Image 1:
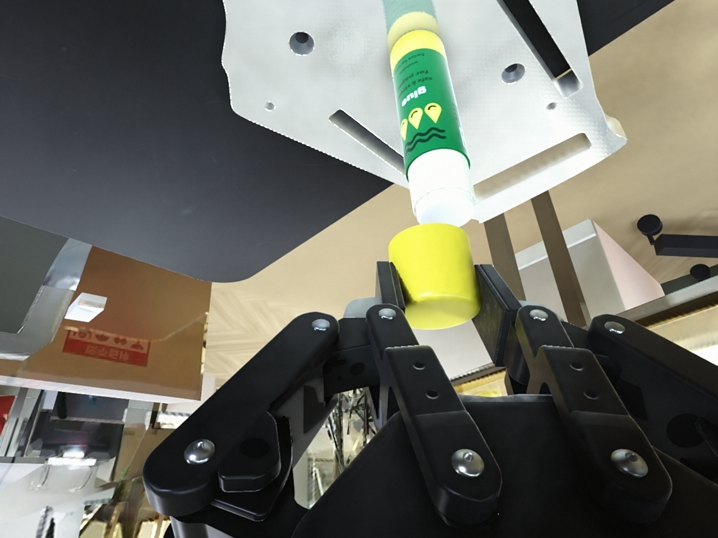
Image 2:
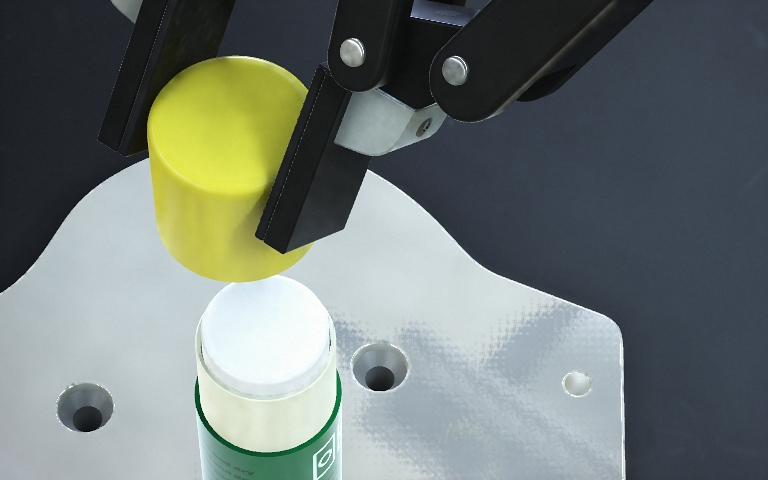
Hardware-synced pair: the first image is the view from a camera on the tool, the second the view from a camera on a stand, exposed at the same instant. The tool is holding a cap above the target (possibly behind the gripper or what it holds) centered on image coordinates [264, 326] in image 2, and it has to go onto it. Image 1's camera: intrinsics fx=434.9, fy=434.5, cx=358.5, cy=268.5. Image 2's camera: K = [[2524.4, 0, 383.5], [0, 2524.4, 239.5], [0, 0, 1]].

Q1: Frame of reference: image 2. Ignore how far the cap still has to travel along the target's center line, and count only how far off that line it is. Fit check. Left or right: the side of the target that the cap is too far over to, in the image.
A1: Left
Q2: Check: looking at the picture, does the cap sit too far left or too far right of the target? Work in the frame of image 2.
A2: Too far left
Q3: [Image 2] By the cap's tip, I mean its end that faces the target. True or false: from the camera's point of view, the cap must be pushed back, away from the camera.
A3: False
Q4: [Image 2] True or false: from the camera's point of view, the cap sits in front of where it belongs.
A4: False
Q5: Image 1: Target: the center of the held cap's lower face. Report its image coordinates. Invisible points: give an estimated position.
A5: (428,245)
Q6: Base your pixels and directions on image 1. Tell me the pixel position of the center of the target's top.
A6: (445,216)
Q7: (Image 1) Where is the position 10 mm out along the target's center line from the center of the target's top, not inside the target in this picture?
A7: (449,235)
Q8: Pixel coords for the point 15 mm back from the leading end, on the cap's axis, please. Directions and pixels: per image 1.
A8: (432,279)
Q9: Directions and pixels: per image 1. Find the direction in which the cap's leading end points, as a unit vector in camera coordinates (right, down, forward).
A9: [-0.04, -0.87, 0.50]
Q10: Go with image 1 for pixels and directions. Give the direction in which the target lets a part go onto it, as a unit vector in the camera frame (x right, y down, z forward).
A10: [-0.05, -0.87, 0.49]
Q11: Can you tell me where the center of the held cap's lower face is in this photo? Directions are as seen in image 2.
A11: (239,213)
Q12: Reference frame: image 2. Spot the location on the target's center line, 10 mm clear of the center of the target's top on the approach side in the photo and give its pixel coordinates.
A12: (263,299)
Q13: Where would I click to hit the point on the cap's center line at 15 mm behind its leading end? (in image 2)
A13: (236,167)
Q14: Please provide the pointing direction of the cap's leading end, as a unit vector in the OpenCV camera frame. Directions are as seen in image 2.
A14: [-0.01, 0.55, 0.83]
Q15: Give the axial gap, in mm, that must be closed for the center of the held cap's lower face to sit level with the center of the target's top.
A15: 20 mm
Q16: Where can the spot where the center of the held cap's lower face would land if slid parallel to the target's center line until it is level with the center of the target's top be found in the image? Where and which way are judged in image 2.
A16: (242,269)
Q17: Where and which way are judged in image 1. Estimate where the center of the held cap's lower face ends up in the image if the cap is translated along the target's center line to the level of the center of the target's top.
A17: (422,205)
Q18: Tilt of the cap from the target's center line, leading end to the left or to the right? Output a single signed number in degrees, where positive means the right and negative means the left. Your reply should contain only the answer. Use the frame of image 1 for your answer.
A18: 0
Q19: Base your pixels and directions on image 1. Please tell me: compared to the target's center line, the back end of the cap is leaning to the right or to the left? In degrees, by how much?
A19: 0°
